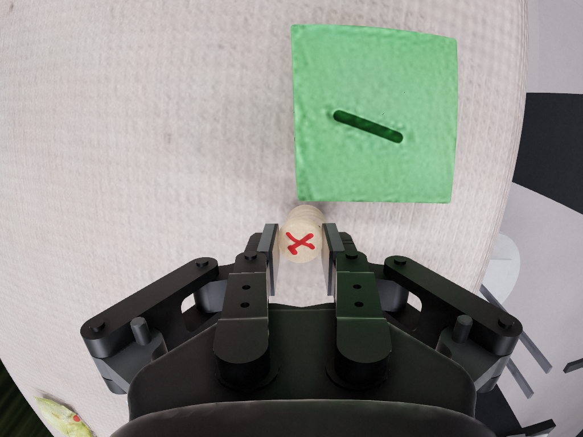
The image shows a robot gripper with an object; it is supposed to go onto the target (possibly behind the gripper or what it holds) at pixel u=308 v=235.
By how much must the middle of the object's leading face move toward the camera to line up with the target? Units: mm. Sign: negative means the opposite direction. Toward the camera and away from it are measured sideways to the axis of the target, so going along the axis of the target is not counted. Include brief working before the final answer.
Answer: Leading end at (300, 236), target at (308, 235)
Gap along the axis ≈ 5.9 mm
Pushed straight on, it lands at (300, 232)
Its miss has a component of 3.1 px toward the camera
Scale that way ≈ 1.62 px/mm
Offset = 3.1 / 1.62 = 1.9 mm
So: -1.9
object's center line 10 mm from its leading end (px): (300, 243)
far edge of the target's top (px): (309, 253)
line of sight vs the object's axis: 23°
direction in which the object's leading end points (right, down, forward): [0.02, -0.33, 0.94]
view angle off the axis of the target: 23°
